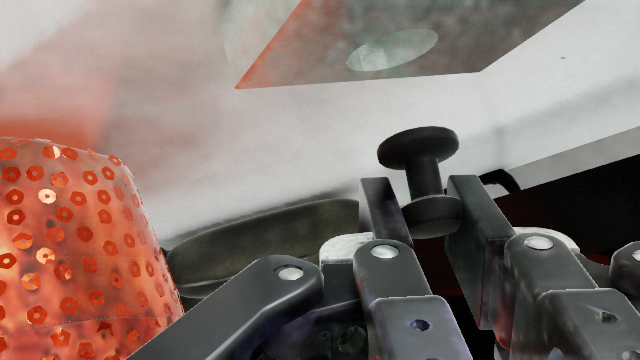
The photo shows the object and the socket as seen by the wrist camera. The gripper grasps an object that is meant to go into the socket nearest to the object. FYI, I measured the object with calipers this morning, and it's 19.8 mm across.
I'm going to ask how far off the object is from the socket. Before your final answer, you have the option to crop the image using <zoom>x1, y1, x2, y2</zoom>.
<zoom>210, 0, 570, 360</zoom>
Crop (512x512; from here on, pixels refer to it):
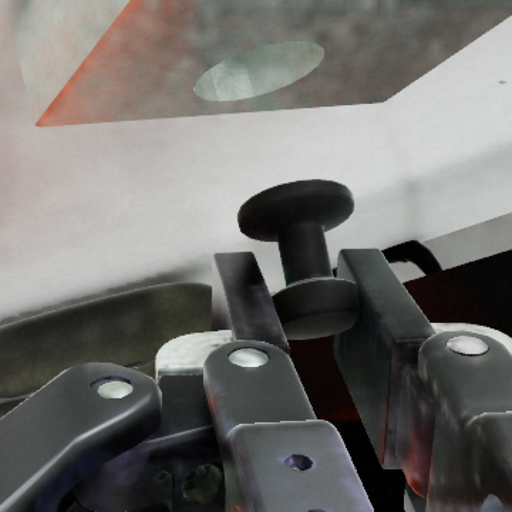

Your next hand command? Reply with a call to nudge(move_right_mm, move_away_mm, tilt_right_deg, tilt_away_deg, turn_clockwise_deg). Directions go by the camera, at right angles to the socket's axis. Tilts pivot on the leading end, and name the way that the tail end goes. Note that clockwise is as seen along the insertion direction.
nudge(0.4, -0.3, 4, 11, 0)

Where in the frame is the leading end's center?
(293, 203)

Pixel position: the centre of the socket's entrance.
(259, 72)

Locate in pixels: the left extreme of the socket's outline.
(194, 92)

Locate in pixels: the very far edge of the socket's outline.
(265, 93)

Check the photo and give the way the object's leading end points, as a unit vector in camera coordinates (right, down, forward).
[-0.13, -0.92, 0.36]

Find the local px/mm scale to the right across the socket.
5.8

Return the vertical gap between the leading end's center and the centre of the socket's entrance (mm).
24.1

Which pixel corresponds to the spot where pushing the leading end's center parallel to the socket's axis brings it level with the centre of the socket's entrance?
(256, 74)

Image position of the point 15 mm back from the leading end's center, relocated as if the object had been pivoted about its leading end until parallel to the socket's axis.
(317, 287)

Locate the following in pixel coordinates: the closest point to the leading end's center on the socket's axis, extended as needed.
(296, 202)
